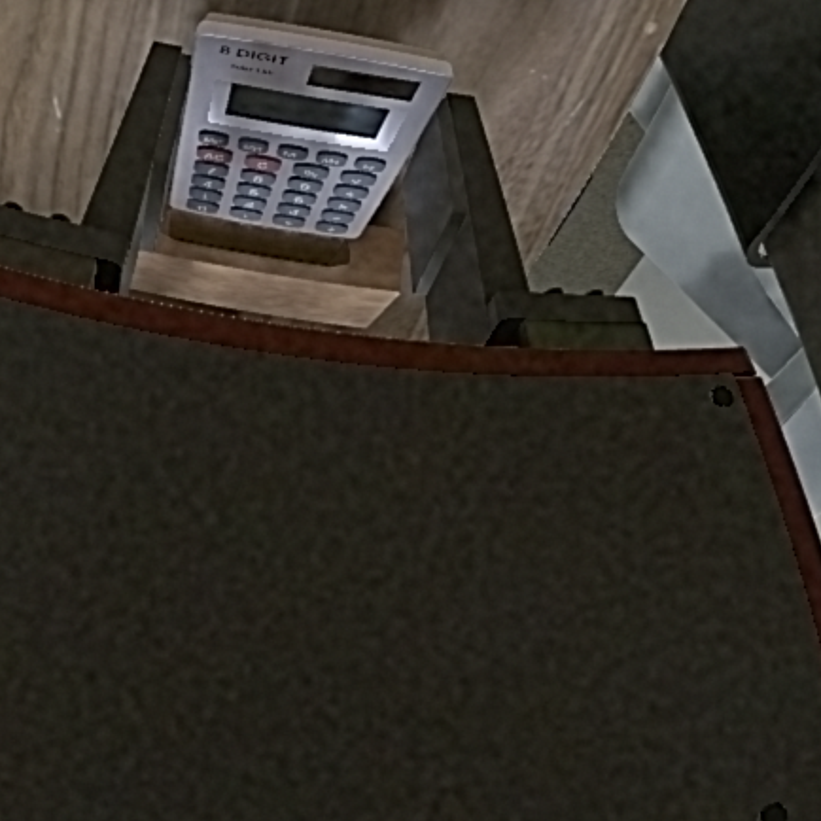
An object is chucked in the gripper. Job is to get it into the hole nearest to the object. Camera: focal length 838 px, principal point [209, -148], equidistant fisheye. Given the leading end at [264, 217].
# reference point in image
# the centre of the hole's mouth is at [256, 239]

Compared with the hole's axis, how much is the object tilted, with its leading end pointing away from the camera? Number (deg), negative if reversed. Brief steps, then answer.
If it were straight, the object would be seen about 22° from end-on
It's seen about 26° from end-on
Its rear end leans 26 - 22 = 4° farther from the camera, so its leading end points closer to the camera
Answer: -4
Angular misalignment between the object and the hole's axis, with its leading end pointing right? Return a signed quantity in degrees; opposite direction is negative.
-1
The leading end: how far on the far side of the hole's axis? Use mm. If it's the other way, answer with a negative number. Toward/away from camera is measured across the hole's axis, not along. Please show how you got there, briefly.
Leading end at [264, 217], hole at [256, 239]
Gap along the axis ≈ 8.2 mm
Pushed straight in, it lands at [260, 227]
Its miss has a component of 13.1 px farther from the camera
Scale that way ≈ 3.1 px/mm
Offset = 13.1 / 3.1 = 4.2 mm
Answer: 4.2
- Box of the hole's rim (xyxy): [160, 208, 350, 266]
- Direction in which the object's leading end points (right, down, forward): [-0.10, 0.75, 0.65]
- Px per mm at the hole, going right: 3.4
